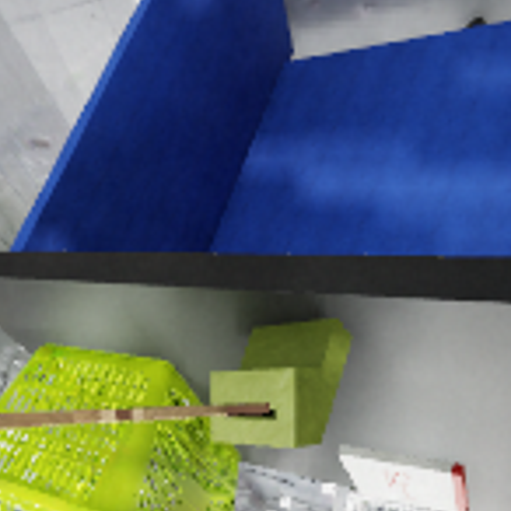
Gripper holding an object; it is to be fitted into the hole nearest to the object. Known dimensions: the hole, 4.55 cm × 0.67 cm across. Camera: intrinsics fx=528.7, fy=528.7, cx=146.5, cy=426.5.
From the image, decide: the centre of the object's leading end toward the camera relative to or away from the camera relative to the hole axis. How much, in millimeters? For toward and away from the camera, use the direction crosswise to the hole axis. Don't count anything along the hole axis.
Unclear from this view: somewhere between 19 mm toward and 6 mm toward. A closer look or another angle would help.

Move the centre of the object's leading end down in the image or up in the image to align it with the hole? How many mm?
Unclear from this view: somewhere between 4 mm up and 7 mm down. I'd look again from closer, or from another side.

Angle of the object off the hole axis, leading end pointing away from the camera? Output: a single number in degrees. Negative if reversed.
1.9

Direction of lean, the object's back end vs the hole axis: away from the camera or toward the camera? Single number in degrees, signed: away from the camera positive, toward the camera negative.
-1.9
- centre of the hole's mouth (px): (248, 413)
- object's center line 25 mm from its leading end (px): (197, 409)
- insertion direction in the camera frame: [0.76, -0.06, 0.65]

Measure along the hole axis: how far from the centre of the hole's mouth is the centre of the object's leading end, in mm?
Unclear from this far: about 5 to 43 mm. A closer look would help.
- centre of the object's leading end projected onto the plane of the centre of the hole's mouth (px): (259, 406)
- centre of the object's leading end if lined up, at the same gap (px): (212, 416)
